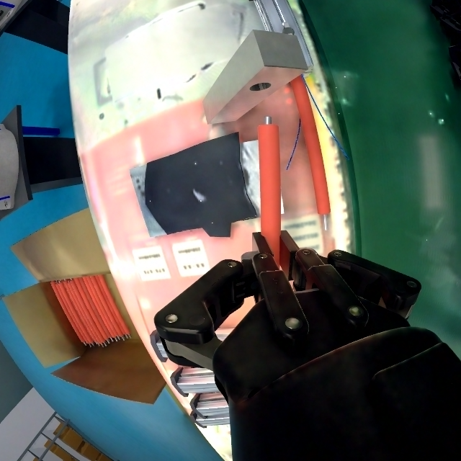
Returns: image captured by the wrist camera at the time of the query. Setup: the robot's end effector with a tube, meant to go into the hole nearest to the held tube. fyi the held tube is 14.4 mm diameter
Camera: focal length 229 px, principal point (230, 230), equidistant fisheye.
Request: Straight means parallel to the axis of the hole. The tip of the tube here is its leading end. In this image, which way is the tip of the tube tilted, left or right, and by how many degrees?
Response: Right, 10 degrees
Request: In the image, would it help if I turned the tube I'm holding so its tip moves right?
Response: No
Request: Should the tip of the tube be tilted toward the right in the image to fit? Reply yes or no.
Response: no
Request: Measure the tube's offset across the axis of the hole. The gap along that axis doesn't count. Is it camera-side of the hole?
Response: No.
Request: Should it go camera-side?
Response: Yes.
